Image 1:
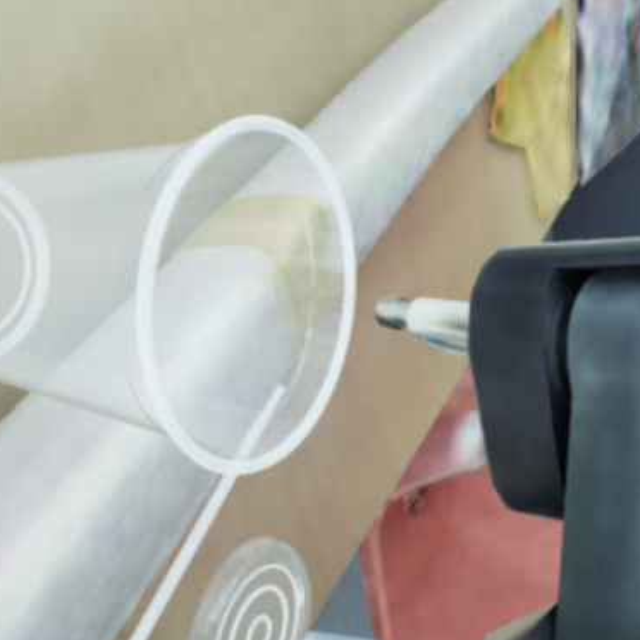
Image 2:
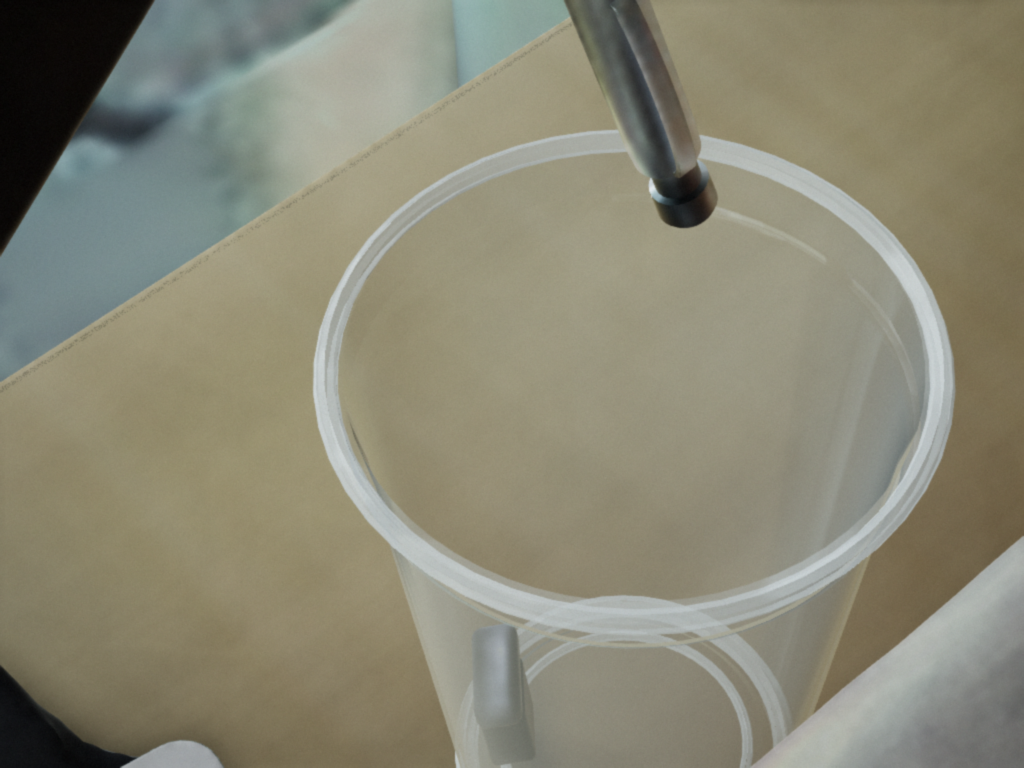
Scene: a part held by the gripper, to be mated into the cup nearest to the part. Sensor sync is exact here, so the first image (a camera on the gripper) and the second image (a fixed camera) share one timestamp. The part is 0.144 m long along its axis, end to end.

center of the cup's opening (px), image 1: [269, 299]
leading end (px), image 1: [384, 311]
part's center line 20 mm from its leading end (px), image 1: [444, 319]
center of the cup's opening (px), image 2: [632, 352]
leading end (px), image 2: [689, 207]
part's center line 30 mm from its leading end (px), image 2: [629, 57]
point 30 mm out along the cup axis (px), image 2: [634, 212]
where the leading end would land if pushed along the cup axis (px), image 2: [682, 348]
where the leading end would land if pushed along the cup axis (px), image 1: [285, 300]
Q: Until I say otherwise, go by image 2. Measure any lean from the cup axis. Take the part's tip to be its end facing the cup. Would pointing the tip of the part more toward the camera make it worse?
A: No
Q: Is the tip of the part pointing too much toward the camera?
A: No
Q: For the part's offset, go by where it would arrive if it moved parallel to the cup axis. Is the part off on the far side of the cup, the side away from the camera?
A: Yes
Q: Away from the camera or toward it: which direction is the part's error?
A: Away from the camera.
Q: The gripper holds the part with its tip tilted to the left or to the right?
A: The tip is tilted to the right.
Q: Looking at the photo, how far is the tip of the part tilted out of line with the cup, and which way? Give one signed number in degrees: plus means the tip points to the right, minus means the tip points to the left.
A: 16°
